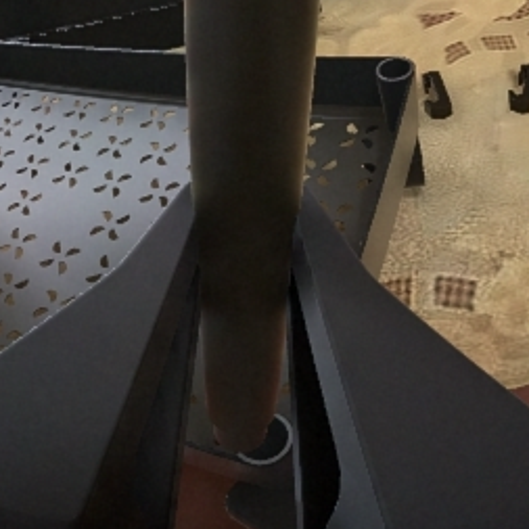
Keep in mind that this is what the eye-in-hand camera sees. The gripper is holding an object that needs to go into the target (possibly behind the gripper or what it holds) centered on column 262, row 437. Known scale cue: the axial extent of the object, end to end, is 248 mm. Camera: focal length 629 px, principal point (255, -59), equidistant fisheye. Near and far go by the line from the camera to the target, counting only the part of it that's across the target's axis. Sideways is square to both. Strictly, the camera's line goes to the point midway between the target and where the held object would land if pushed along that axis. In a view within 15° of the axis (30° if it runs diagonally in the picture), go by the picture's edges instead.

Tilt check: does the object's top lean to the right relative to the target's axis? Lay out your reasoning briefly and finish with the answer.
Leading end at (240, 431)
50 mm back along its center line: (242, 344)
If it were straight, that would be at (177, 349)
The difference has a component of 56.1 px to the right
At about 4.8 px/mm, that's 56.1 / 4.8 = 11.7 mm
Its top leans asin(11.7 / 50) = 14° that way, so its leading end points to the left
=> Yes
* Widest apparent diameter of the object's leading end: 52 px
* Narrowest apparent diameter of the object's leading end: 43 px
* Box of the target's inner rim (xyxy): [237, 416, 287, 459]
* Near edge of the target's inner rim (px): (276, 454)
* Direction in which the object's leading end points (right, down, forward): [-0.03, 0.92, 0.39]
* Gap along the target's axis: 11.2 mm
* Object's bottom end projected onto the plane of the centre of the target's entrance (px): (251, 444)
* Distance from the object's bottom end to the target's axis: 3.7 mm
